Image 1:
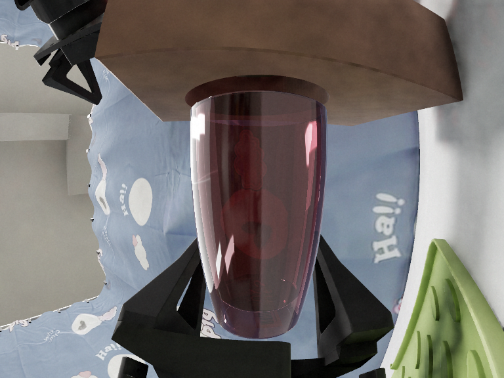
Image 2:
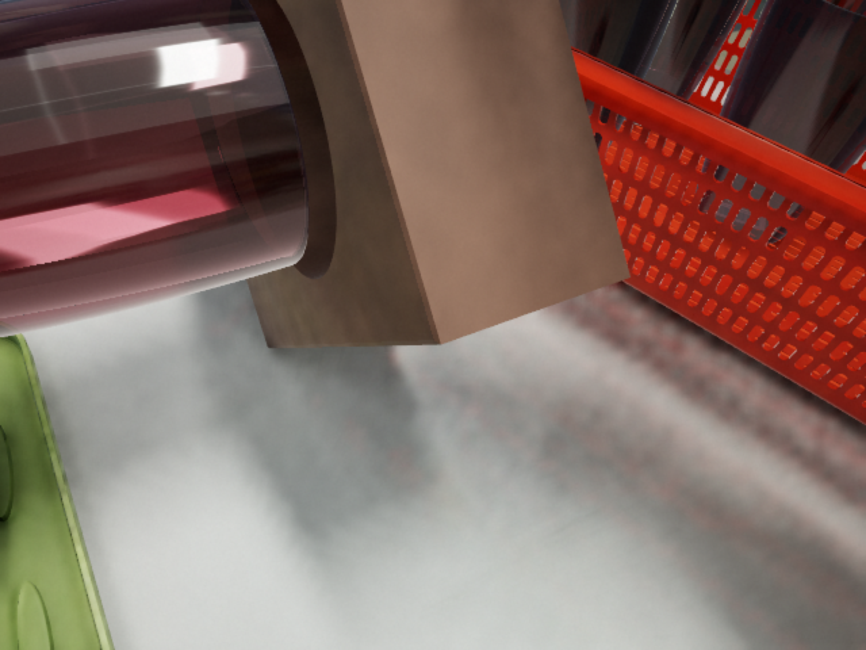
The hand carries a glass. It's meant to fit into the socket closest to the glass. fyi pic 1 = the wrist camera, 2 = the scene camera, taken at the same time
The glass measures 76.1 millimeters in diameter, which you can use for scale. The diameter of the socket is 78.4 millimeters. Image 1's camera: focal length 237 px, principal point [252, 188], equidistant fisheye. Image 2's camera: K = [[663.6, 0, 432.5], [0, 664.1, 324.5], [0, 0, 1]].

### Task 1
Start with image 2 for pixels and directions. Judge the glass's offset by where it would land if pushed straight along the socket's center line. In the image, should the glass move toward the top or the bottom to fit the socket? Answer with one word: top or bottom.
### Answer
bottom
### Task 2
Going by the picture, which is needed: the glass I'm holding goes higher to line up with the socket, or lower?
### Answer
lower
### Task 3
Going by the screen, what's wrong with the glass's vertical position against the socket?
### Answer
It's high
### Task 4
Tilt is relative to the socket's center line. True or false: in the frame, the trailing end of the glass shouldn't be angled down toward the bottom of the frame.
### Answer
True
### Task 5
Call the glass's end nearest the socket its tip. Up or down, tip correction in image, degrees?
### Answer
Down 2°
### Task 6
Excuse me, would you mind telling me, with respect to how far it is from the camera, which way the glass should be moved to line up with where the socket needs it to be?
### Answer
Nearer the camera
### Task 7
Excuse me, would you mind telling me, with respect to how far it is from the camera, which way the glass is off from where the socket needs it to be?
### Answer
Too far from the camera
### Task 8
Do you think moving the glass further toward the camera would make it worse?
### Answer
No
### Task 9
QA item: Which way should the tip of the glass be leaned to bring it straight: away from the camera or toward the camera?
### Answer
The tip should be leaned 2° toward the camera.
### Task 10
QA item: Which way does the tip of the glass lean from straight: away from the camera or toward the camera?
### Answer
The tip leans 2° away from the camera.
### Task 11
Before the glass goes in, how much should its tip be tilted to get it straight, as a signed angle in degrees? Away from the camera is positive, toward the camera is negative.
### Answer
-2°
